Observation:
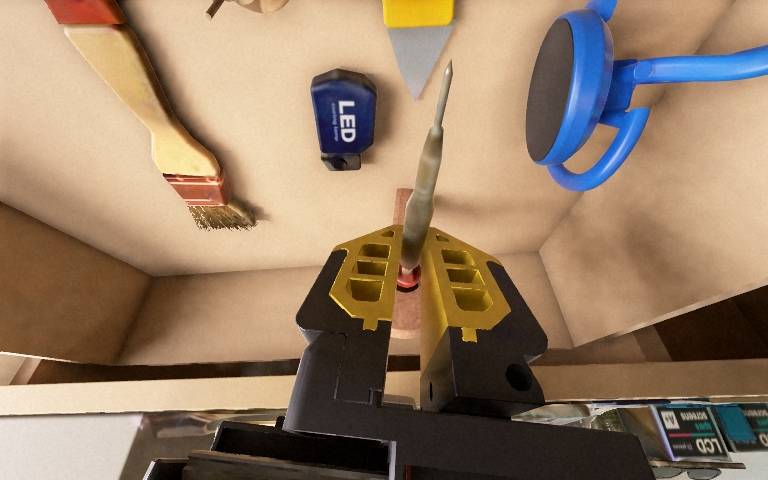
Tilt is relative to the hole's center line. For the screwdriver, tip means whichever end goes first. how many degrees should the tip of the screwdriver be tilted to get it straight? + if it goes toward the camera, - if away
+4°
